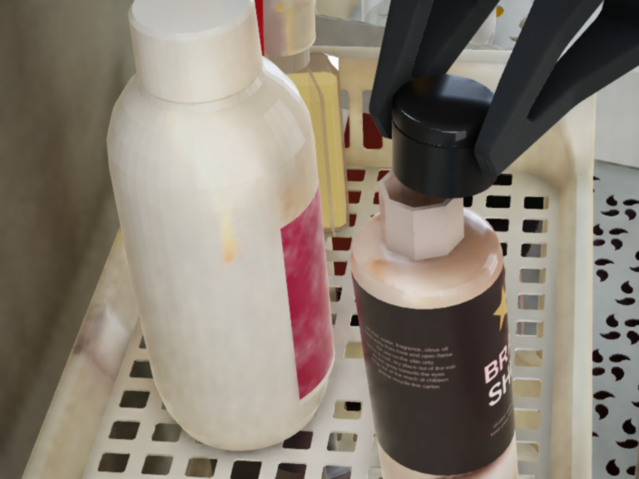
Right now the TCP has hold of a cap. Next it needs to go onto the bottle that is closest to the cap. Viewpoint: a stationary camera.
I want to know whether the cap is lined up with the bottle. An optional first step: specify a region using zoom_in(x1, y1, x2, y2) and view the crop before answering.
zoom_in(320, 60, 540, 280)
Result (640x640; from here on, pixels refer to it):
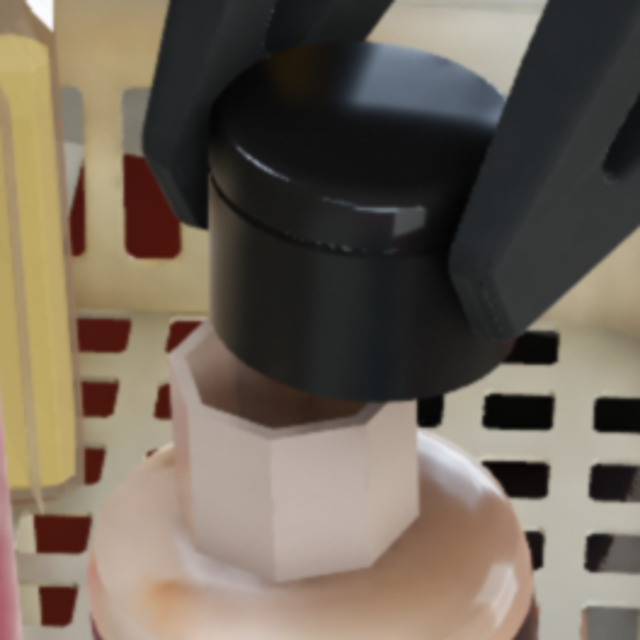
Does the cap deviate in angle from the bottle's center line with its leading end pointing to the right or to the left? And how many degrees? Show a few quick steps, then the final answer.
Leading end at (362, 312)
10 mm back along its center line: (372, 214)
If it were straight, that would be at (360, 216)
The difference has a component of 11.7 px to the right
At about 11.99 px/mm, that's 11.7 / 11.99 = 1.0 mm
Its tail end leans asin(1.0 / 10) = 6° that way, so its leading end points to the left
Final answer: Left, 6°
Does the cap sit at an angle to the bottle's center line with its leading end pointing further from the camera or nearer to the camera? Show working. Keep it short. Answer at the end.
If it were straight, the cap would be seen about 54° from end-on
It's seen about 56° from end-on
Its tail end leans 56 - 54 = 2° further from the camera, so its leading end points nearer to the camera
Final answer: Nearer
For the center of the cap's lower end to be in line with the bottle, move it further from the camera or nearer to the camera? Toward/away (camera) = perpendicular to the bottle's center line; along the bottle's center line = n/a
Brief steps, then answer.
Leading end at (362, 312), bottle at (291, 364)
Gap along the axis ≈ 8.6 mm
Pushed straight on, it lands at (364, 393)
Its miss has a component of 31.8 px nearer to the camera
Scale that way ≈ 6.88 px/mm
Offset = 31.8 / 6.88 = 4.6 mm
Final answer: Further
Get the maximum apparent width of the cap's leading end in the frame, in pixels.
311 px
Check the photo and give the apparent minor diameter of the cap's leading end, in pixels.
172 px
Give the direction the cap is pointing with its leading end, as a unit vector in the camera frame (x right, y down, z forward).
[-0.03, 0.80, 0.60]
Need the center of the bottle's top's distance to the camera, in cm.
38.9 cm
